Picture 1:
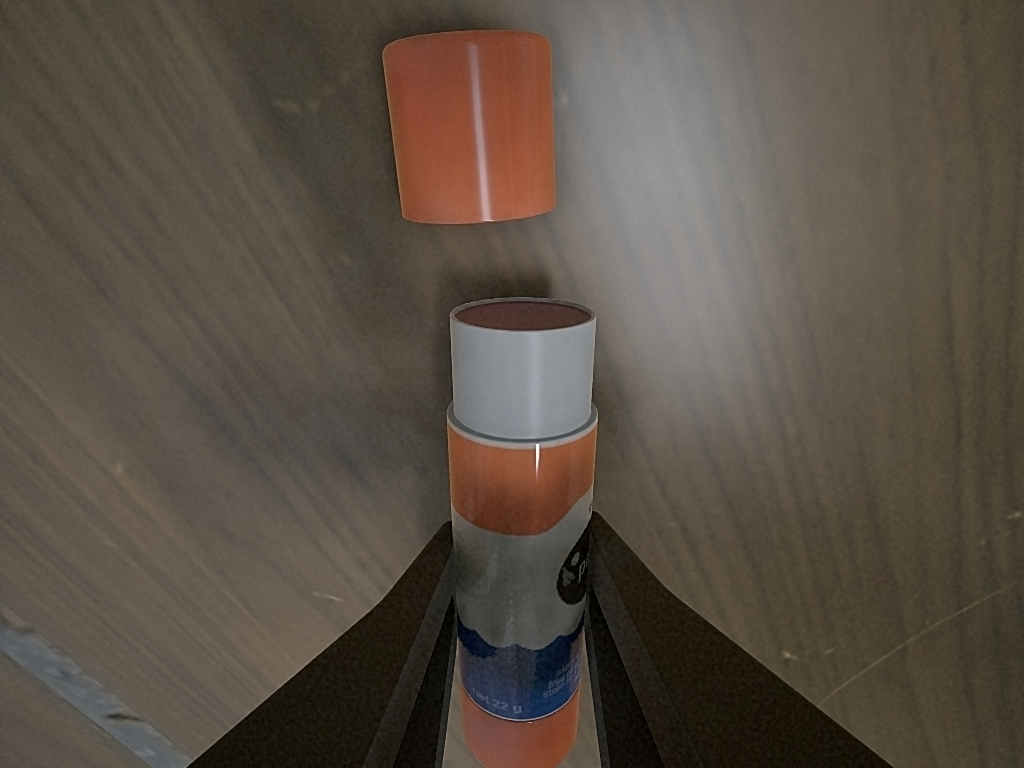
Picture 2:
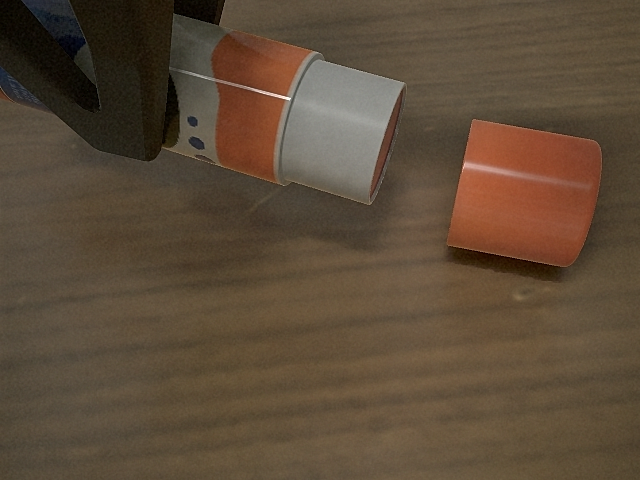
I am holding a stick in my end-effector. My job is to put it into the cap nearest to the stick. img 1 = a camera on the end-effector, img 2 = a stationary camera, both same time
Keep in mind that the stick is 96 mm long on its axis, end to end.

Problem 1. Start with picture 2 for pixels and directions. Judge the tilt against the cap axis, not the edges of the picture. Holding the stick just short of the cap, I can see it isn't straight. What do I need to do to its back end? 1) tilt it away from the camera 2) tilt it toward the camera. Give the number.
1

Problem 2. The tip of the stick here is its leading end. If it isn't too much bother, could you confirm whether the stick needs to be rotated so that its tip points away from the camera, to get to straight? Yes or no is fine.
No

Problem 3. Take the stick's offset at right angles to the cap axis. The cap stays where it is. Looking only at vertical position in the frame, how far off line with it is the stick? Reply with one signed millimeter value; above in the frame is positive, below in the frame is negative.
+4.9 mm

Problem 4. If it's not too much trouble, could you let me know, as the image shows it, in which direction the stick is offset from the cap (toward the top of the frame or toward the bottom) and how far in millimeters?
Toward the top of the frame, 4.9 mm

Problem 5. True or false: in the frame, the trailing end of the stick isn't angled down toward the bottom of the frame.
True

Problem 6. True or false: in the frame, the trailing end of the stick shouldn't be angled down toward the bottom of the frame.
False

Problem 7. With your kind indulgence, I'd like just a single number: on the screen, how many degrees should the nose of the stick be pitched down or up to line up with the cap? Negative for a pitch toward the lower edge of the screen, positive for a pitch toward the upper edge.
+6.1°

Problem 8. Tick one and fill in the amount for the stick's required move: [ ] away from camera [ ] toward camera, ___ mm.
Away from camera, 15.1 mm

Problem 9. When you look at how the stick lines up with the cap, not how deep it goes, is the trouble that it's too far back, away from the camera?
No

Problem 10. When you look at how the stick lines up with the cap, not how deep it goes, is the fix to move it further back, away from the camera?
Yes
